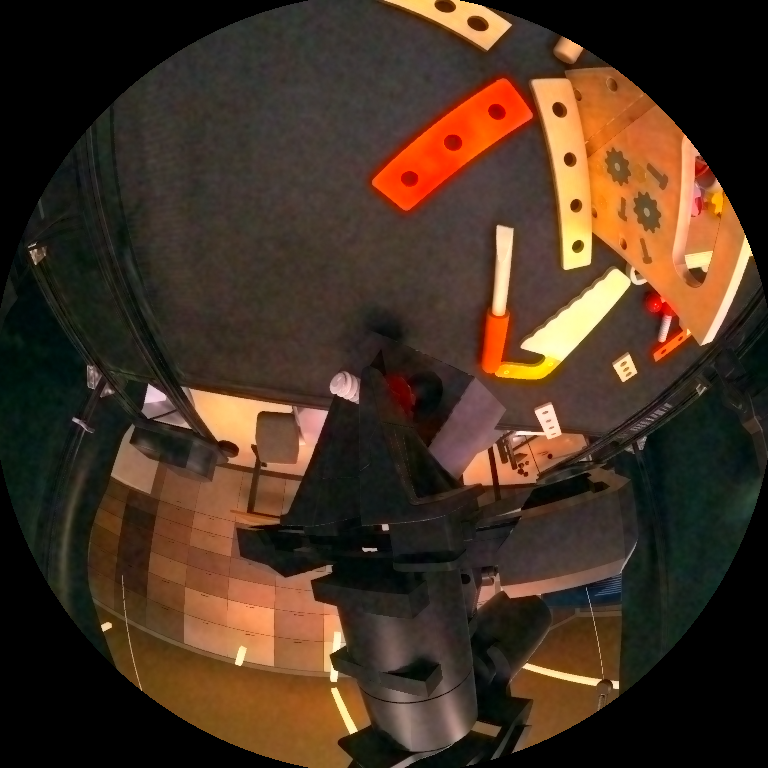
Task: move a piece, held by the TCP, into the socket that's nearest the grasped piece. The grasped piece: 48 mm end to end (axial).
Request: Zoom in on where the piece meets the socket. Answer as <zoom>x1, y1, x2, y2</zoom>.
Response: <zoom>280, 360, 460, 540</zoom>
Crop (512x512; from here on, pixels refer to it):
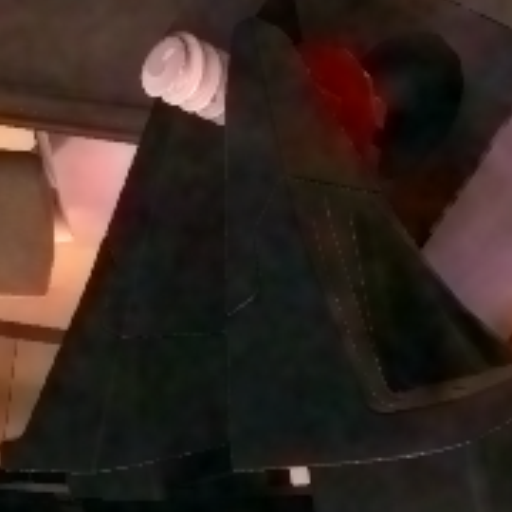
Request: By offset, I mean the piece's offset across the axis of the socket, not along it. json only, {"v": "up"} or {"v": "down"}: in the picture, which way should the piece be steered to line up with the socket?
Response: {"v": "up"}
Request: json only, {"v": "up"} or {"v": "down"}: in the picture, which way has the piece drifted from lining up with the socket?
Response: {"v": "down"}
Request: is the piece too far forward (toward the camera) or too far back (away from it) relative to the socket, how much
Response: too far back, 2.2 mm
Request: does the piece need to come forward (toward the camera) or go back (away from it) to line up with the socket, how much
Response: forward, 2.2 mm
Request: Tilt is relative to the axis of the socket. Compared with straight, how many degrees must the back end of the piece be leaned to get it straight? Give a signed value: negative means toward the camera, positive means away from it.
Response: +11.9°
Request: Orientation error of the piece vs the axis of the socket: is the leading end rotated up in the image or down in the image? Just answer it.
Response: Up
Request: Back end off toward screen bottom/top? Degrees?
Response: Toward screen bottom, 2.5°
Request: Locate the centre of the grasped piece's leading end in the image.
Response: (332, 139)
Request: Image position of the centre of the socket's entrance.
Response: (392, 103)
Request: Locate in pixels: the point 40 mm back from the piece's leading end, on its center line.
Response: (199, 77)
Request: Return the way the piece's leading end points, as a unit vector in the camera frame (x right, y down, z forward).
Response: [0.59, 0.32, 0.74]
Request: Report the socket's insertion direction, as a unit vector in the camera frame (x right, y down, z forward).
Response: [0.68, 0.43, 0.59]
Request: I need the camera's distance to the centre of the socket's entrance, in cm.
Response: 16.0 cm
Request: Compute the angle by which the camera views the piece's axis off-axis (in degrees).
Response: 37.1°
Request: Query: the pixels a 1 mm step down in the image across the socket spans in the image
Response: 4.8
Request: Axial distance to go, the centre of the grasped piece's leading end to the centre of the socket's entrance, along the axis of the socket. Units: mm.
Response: 7.1 mm
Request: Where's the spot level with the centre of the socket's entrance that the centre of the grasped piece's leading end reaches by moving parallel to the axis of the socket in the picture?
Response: (354, 151)
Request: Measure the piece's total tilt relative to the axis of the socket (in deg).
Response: 12.2°
